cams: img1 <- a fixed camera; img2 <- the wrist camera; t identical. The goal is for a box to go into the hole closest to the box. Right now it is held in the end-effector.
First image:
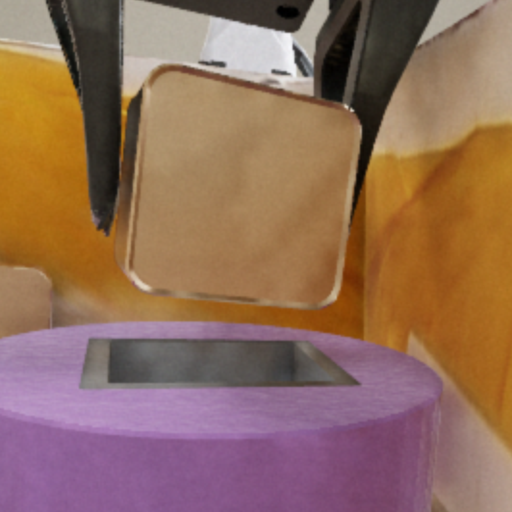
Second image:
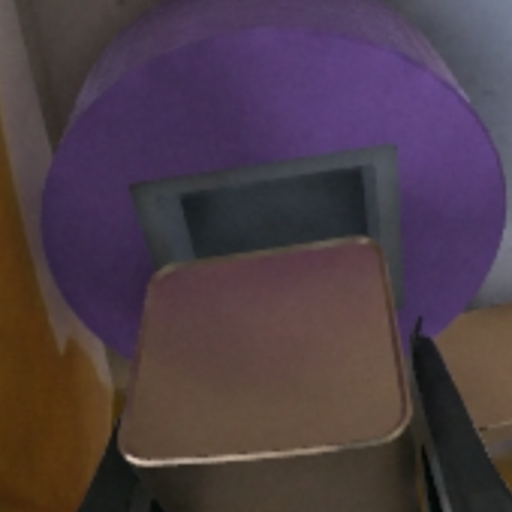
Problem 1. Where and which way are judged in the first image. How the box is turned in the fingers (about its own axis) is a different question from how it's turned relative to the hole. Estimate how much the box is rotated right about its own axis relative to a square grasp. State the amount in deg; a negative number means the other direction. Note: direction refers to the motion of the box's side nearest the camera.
4
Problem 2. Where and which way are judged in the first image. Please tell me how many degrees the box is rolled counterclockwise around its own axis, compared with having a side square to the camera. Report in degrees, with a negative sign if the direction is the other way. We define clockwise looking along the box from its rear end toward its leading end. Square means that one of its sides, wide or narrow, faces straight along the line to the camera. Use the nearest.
12
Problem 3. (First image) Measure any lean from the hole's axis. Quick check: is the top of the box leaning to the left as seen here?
No.
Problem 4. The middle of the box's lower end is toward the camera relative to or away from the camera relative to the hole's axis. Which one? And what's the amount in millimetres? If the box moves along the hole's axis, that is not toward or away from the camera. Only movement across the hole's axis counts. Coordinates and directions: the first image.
4.0 mm away
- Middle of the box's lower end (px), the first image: (219, 293)
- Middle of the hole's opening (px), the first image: (216, 359)
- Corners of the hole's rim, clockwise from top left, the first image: (109, 341), (294, 343), (338, 380), (105, 383)
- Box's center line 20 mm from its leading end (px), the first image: (229, 210)
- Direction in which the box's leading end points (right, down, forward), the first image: [-0.14, 0.98, 0.11]
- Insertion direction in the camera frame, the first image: [-0.09, 0.99, 0.14]
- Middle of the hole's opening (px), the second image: (277, 254)
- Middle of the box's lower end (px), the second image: (282, 315)
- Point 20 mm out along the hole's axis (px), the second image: (283, 318)
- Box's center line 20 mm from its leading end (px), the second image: (283, 391)
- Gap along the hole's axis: 15.3 mm
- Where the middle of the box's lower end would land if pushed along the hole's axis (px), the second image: (278, 267)
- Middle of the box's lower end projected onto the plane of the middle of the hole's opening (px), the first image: (216, 356)
